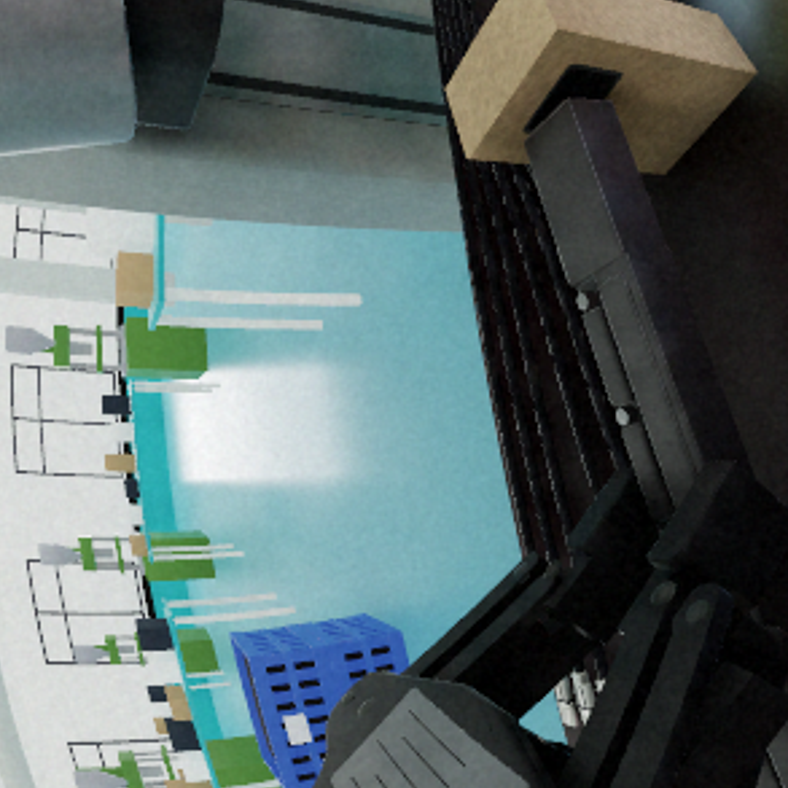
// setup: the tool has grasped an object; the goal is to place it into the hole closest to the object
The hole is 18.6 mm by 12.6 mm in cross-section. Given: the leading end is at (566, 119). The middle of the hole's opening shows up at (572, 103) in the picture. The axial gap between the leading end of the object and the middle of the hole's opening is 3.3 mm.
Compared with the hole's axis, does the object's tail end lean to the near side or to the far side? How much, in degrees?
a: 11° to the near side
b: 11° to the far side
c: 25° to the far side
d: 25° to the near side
b
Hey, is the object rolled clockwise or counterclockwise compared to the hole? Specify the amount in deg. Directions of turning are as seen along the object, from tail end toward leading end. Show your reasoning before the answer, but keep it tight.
Across its leading end, its midline runs from (542, 119) to (588, 120)
Matched to the hole, that would run from (542, 118) to (588, 120)
So it's rolled about 2° counterclockwise
Answer: Counterclockwise, 2°
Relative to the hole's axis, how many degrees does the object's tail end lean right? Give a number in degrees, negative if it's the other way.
-5
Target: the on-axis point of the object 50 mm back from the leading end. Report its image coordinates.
(648, 354)
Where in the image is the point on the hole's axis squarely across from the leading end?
(577, 114)
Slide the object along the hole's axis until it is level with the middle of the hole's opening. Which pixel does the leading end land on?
(560, 107)
